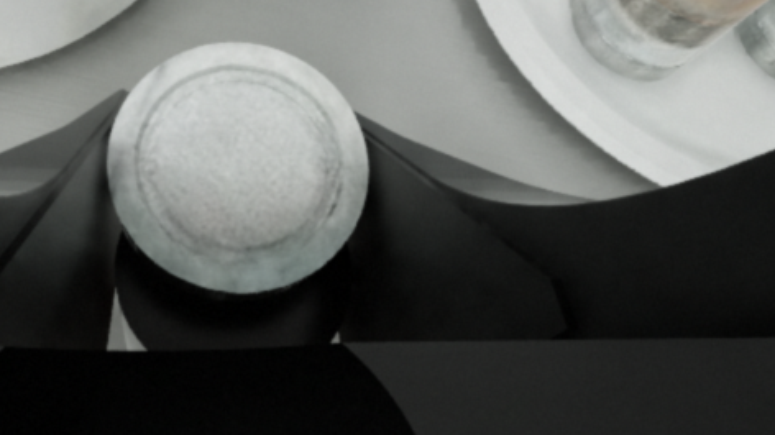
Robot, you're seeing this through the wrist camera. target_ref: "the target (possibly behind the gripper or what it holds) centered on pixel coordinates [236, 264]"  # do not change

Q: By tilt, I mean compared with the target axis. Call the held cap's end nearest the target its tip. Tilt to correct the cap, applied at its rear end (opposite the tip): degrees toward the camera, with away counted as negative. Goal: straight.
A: -10°
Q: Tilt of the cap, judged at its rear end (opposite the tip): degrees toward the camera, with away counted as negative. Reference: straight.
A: 10°
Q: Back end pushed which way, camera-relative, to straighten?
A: Away from the camera.
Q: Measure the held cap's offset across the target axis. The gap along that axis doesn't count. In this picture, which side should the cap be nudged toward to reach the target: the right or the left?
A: It should be nudged toward the right.
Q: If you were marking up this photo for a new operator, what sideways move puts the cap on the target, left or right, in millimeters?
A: Right, 4.7 mm
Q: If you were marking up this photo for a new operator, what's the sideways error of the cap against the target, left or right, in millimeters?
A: Left, 4.7 mm
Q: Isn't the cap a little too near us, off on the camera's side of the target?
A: No
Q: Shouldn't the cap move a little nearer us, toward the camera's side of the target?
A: Yes
